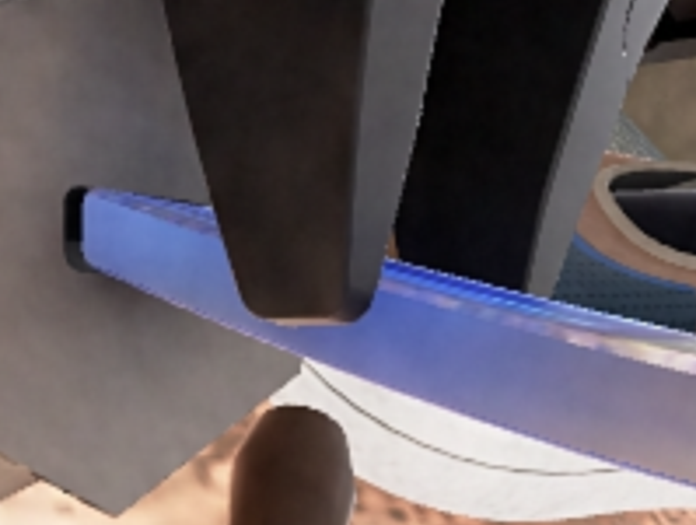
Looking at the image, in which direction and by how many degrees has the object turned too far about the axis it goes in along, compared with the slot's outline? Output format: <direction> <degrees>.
clockwise 2
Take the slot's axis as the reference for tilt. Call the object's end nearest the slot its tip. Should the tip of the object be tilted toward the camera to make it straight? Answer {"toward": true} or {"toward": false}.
{"toward": false}
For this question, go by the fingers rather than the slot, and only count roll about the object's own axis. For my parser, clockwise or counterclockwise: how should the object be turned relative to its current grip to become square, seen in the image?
clockwise
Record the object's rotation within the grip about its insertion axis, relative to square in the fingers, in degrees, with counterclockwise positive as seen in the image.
+9°
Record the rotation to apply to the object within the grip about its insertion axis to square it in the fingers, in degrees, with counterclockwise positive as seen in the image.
-9°
